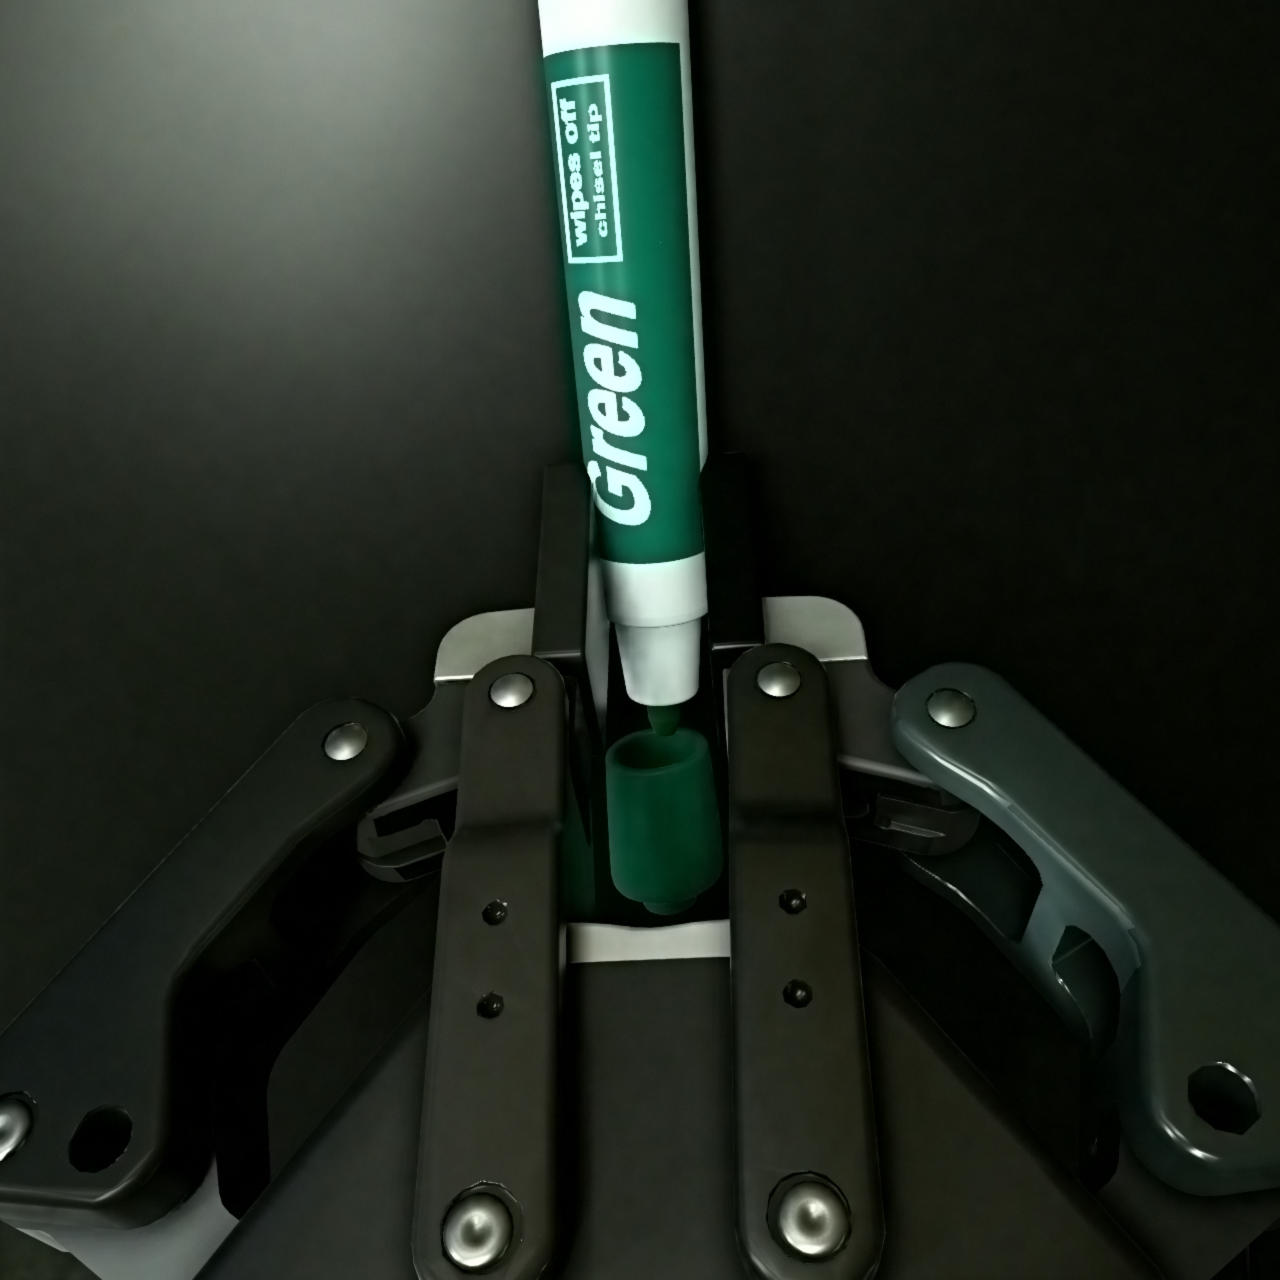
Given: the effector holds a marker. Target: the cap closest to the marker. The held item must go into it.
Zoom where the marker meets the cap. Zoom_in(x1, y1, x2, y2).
zoom_in(480, 490, 830, 840)
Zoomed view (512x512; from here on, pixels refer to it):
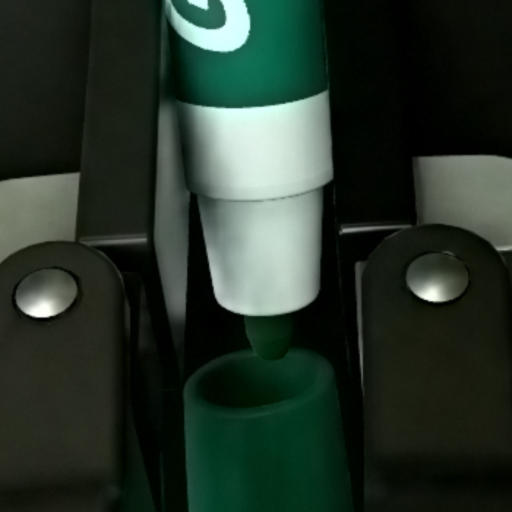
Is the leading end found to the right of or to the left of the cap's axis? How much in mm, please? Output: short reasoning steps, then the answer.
Leading end at [271, 355], cap at [257, 378]
Gap along the axis ≈ 1.7 mm
Pushed straight in, it lands at [274, 369]
Its miss has a component of 17.3 px right
Scale that way ≈ 9.37 px/mm
Offset = 17.3 / 9.37 = 1.8 mm
Answer: 1.8 mm right
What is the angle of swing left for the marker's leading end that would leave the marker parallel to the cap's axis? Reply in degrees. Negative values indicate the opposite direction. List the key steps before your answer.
Leading end at [271, 355]
30 mm back along its center line: [252, 86]
If it were straight, that would be at [231, 87]
The difference has a component of 20.4 px right
At about 9.99 px/mm, that's 20.4 / 9.99 = 2.0 mm
Its back end leans asin(2.0 / 30) = 4° that way, so its leading end points left
Answer: -4
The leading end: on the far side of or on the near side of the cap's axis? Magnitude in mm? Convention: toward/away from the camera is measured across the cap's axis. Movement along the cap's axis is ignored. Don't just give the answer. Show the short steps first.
Leading end at [271, 355], cap at [257, 378]
Gap along the axis ≈ 1.7 mm
Pushed straight in, it lands at [274, 369]
Its miss has a component of 6.7 px to the far side
Scale that way ≈ 4.17 px/mm
Offset = 6.7 / 4.17 = 1.6 mm
Answer: 1.6 mm to the far side
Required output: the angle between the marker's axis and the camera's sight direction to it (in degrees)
63
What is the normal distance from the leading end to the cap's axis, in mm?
2.4
